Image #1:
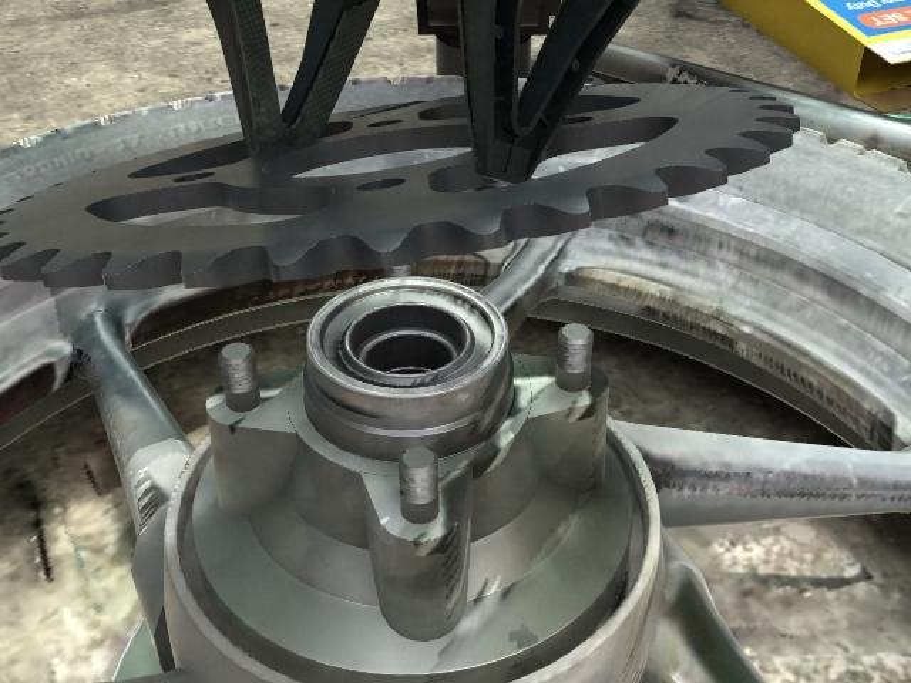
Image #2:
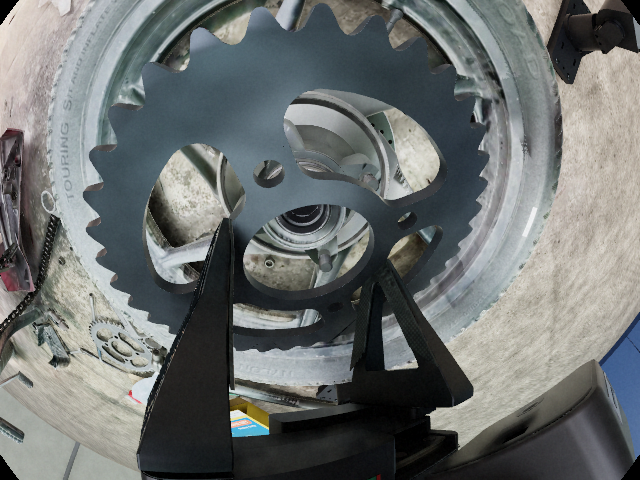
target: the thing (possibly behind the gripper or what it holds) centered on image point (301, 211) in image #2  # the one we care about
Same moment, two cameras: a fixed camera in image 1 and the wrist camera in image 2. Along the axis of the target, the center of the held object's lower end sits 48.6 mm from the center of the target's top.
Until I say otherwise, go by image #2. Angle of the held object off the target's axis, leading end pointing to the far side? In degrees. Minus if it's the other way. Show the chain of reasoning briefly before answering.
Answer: Leading end at (308, 250)
10 mm back along its center line: (313, 266)
If it were straight, that would be at (308, 262)
The difference has a component of 5.1 px to the far side
At about 1.97 px/mm, that's 5.1 / 1.97 = 2.6 mm
Its back end leans asin(2.6 / 10) = 15° that way, so its leading end points to the near side
Answer: -15
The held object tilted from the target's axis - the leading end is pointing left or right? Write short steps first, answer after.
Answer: Leading end at (308, 250)
10 mm back along its center line: (313, 266)
If it were straight, that would be at (308, 262)
The difference has a component of 5.0 px right
At about 2.36 px/mm, that's 5.0 / 2.36 = 2.1 mm
Its back end leans asin(2.1 / 10) = 12° that way, so its leading end points left
Answer: Left
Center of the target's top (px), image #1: (407, 332)
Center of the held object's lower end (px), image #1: (387, 173)
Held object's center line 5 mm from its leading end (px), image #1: (383, 152)
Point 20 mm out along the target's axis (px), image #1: (404, 270)
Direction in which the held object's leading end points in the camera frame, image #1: [0.14, 0.94, 0.32]
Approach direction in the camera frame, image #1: [0.01, 0.80, 0.60]
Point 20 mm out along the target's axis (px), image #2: (301, 225)
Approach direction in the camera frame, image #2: [-0.05, -0.47, 0.88]
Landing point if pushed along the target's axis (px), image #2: (307, 210)
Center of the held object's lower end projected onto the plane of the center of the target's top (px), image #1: (394, 332)
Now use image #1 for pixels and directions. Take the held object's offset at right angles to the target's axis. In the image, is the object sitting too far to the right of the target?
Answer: No
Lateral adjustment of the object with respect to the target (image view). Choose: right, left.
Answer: Right
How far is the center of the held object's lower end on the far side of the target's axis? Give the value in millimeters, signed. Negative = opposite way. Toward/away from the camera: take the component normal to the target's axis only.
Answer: +0.3
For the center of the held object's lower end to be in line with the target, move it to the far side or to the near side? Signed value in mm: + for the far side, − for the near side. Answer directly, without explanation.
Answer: -0.3
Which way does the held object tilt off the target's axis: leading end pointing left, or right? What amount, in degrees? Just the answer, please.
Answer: 7 degrees right
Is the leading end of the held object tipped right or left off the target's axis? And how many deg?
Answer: 7 degrees right
